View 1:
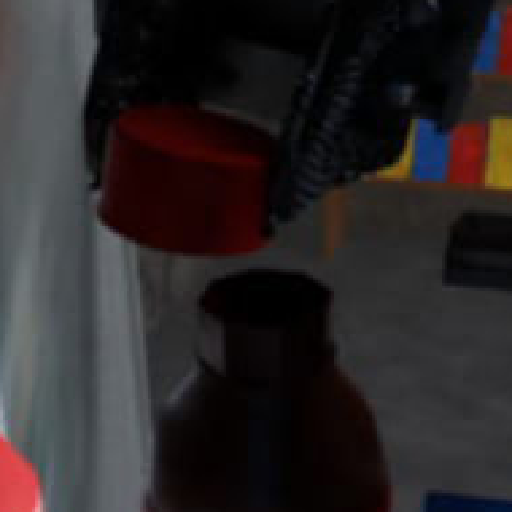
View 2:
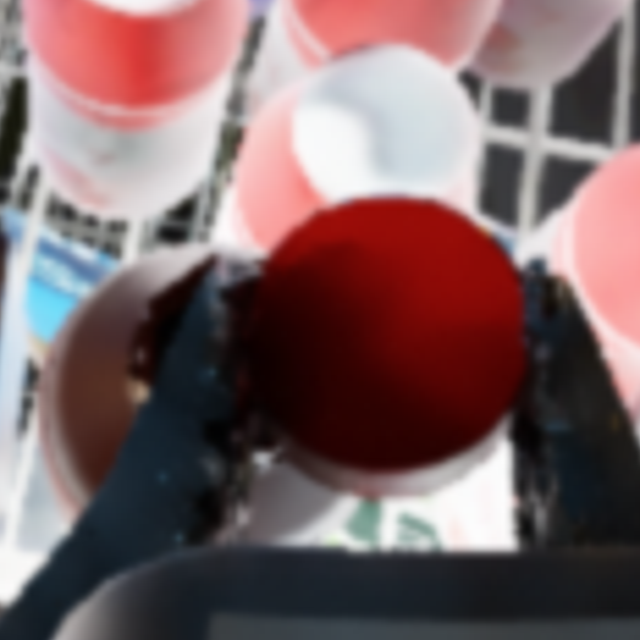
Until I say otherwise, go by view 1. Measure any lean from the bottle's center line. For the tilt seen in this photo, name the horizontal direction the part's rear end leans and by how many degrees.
Right, 10.5°

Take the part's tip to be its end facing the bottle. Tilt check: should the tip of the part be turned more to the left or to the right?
right

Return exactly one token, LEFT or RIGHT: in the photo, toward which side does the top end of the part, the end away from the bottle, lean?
RIGHT

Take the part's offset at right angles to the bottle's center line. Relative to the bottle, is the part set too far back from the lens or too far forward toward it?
Too far back from the lens, 6 mm.

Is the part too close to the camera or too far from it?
Too far

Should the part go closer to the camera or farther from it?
Closer

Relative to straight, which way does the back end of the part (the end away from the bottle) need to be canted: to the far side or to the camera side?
Far side

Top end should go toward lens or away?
away

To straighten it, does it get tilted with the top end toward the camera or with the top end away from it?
Top away

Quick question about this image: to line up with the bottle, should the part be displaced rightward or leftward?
It should be displaced rightward.

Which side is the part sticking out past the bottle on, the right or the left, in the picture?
left
